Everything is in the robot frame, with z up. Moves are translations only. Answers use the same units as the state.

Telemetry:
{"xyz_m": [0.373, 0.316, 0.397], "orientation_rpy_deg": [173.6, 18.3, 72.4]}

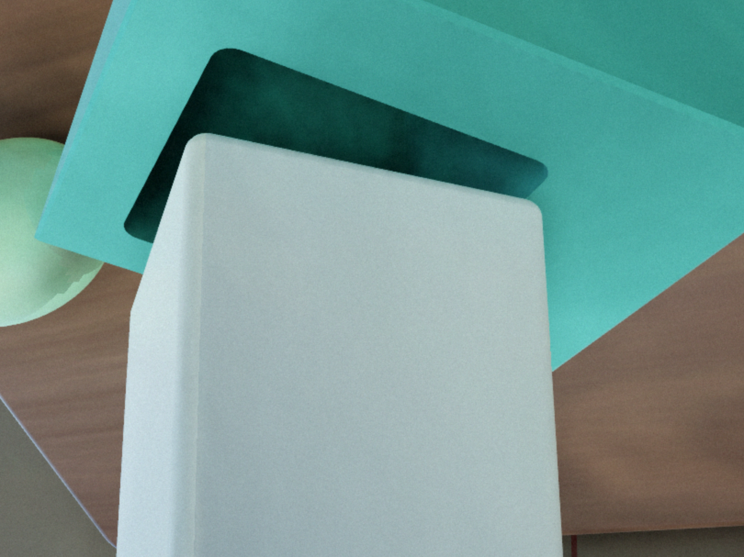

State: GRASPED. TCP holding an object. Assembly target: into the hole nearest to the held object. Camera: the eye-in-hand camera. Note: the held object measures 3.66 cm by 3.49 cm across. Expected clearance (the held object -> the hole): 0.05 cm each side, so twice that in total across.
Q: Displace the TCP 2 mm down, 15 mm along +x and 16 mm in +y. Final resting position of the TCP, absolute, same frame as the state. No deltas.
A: [0.388, 0.332, 0.395]
